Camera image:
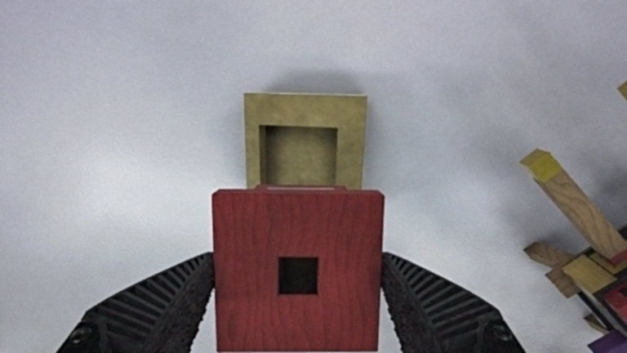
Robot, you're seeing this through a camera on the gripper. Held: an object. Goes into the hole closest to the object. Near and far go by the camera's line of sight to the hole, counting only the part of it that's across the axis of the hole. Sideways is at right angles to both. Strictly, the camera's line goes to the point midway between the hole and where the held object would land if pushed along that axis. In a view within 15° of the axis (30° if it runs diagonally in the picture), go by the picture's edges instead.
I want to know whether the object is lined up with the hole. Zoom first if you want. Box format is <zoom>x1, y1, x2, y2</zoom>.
<zoom>180, 90, 440, 350</zoom>
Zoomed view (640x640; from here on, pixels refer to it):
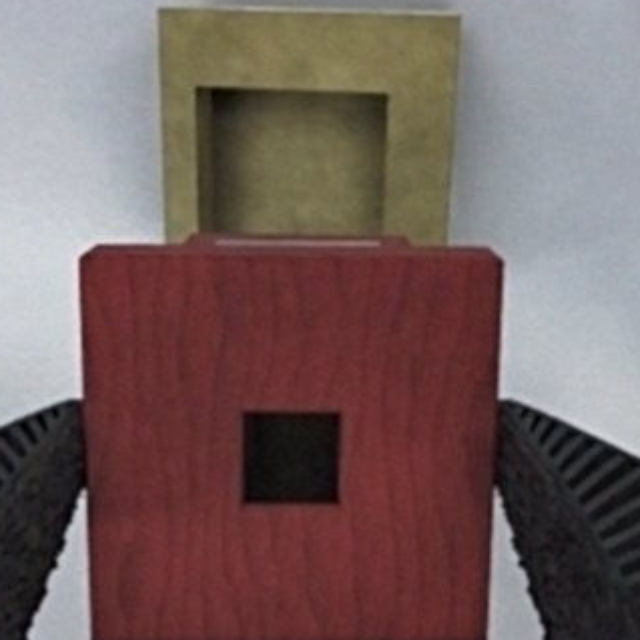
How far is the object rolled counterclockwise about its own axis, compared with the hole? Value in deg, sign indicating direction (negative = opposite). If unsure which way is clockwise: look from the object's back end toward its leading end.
1
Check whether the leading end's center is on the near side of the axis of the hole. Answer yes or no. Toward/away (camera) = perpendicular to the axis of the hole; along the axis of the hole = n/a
no
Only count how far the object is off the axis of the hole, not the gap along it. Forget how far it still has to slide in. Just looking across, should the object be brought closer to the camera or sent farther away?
closer
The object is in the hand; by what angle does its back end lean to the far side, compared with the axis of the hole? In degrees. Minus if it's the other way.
-10
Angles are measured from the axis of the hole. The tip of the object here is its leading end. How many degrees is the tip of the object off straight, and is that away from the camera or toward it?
10°, away from the camera
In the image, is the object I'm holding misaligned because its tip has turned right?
No
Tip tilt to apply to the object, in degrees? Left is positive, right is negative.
-4°
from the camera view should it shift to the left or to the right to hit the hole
to the left
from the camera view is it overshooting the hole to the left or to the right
to the right
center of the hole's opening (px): (289, 185)
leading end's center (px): (297, 339)
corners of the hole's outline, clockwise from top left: (194, 85), (388, 92), (380, 281), (198, 269)
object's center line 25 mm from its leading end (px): (296, 373)
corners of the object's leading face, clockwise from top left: (189, 233), (407, 234), (401, 441), (192, 440)
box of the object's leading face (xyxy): [189, 233, 407, 441]
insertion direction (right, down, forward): [0.12, -0.26, 0.96]
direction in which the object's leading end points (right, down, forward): [-0.02, -0.14, 0.99]
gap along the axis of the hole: 41.2 mm
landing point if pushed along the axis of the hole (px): (319, 283)
